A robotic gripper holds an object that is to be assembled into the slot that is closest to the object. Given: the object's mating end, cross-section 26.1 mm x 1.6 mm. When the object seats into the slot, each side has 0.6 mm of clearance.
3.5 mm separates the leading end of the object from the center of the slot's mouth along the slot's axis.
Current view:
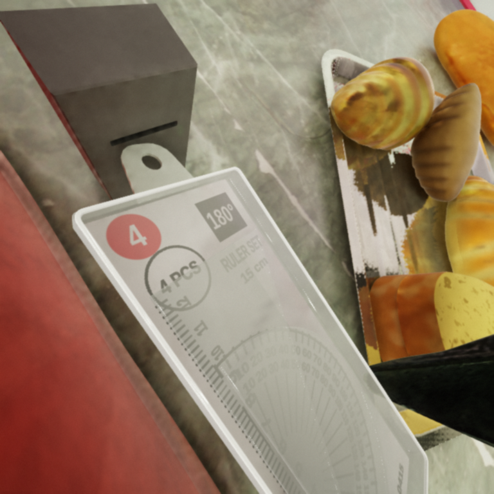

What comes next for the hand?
Roll the object 18° counterclockwise, as seen from its rear end. Shift the object 4.6 mm right and 0.9 mm farther from the camera. Then push it straight in.
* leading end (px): [140, 144]
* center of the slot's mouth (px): [146, 132]
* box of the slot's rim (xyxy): [109, 120, 177, 146]
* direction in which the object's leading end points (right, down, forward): [-0.55, -0.84, -0.03]
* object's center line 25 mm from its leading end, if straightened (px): [176, 198]
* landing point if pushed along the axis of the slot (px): [134, 137]
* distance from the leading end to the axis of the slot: 4.7 mm
